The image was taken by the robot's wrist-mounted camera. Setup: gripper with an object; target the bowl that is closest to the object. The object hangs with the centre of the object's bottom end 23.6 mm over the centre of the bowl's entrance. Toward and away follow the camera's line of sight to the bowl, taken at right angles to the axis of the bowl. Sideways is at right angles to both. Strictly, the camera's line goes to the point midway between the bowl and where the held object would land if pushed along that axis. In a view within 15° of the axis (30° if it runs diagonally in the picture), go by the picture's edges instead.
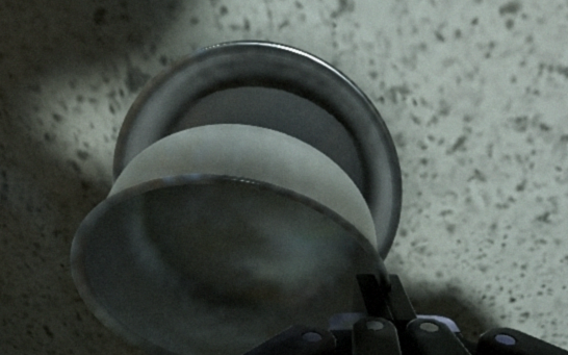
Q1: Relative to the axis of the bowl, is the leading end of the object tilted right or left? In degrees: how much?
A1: Left, 10°
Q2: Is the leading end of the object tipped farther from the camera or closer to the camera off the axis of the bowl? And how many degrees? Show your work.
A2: Leading end at [247, 224]
30 mm back along its center line: [236, 279]
If it were straight, that would be at [233, 254]
The difference has a component of 24.2 px farther from the camera
At about 2.41 px/mm, that's 24.2 / 2.41 = 10.0 mm
Its tail end leans asin(10.0 / 30) = 19° that way, so its leading end points closer to the camera
So: Closer, 19°
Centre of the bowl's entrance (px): [254, 206]
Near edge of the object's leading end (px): [297, 139]
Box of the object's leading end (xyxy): [135, 124, 357, 293]
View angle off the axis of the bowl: 20°
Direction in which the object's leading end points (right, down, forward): [0.07, -0.78, 0.62]
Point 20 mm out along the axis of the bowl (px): [246, 221]
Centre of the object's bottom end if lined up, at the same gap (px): [245, 224]
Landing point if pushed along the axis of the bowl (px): [255, 206]
